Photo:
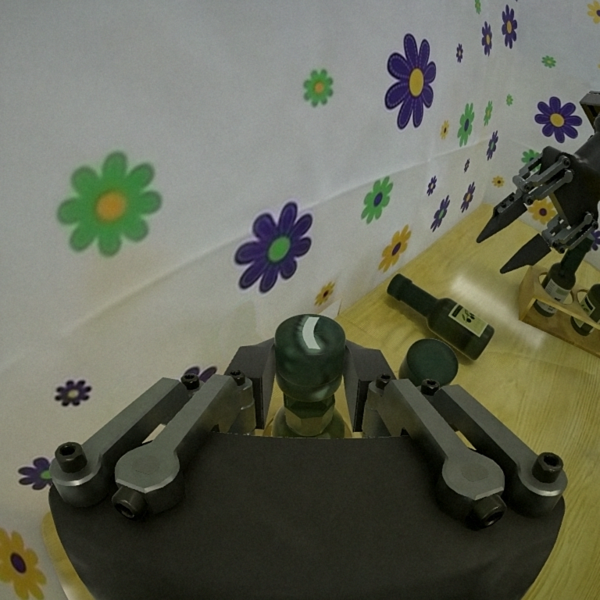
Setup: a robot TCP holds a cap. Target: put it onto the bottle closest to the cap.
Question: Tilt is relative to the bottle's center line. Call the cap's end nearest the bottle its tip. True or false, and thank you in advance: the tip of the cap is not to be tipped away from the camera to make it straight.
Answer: False
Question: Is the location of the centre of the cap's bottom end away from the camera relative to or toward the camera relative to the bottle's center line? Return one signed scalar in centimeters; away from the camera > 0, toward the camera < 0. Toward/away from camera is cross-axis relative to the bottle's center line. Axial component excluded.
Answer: 0.63
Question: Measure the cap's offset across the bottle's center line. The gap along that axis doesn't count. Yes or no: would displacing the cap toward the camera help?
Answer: Yes
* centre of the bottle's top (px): (308, 394)
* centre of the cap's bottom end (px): (308, 378)
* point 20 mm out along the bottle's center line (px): (308, 374)
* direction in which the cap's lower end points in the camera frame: [-0.01, 0.86, 0.51]
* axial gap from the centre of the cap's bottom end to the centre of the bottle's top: 0.44 cm
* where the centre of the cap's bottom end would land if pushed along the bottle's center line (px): (308, 383)
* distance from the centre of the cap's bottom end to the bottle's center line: 0.63 cm
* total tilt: 15°
